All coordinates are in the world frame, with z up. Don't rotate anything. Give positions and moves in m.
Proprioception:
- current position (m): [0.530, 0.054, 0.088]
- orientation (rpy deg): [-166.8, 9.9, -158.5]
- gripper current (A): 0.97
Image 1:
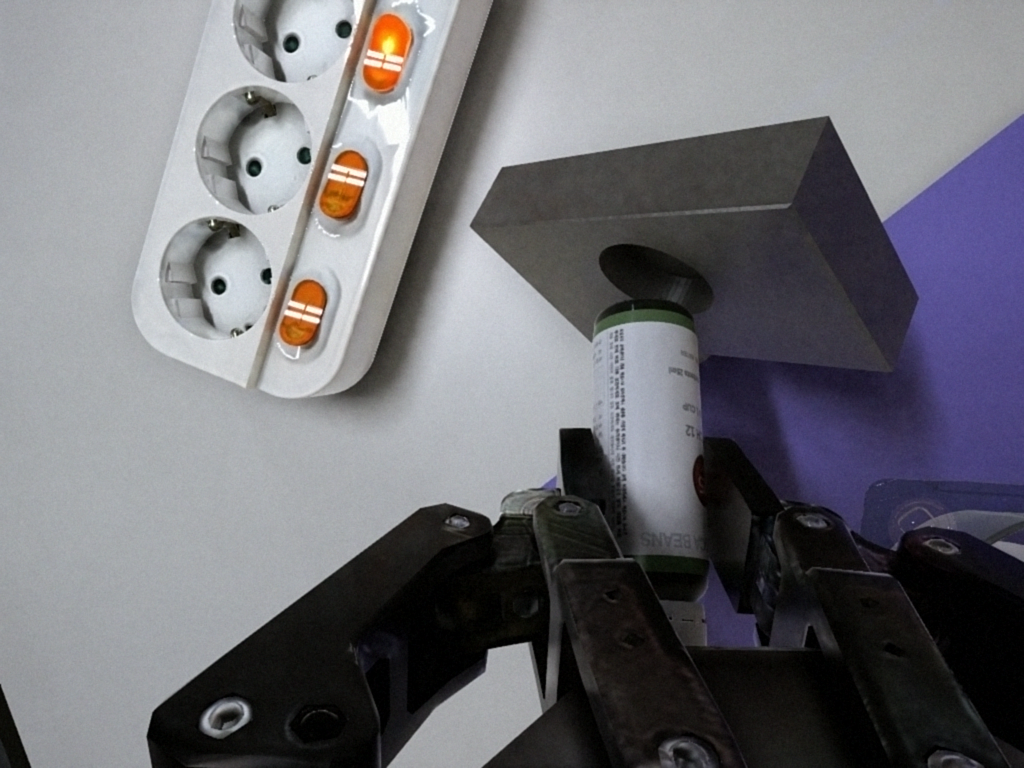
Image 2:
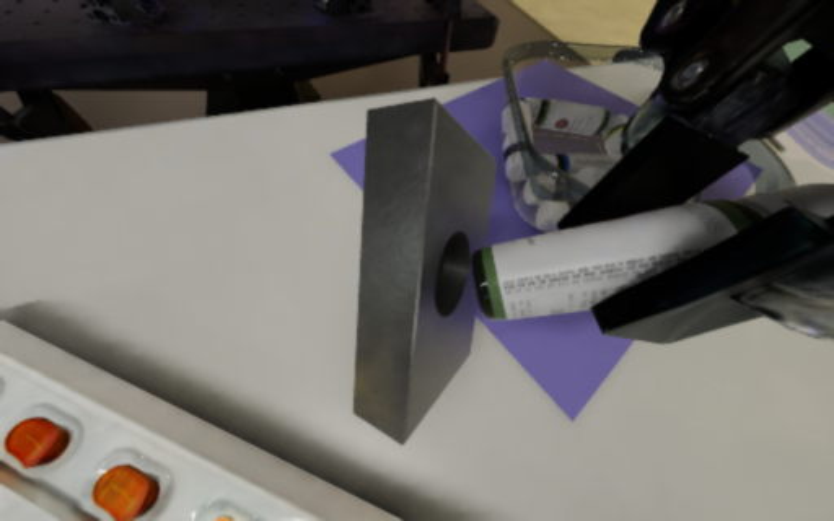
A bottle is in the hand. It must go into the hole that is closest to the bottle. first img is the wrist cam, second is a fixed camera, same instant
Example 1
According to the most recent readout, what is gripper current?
0.97 A

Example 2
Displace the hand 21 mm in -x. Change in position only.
[-0.021, 0.000, 0.000]
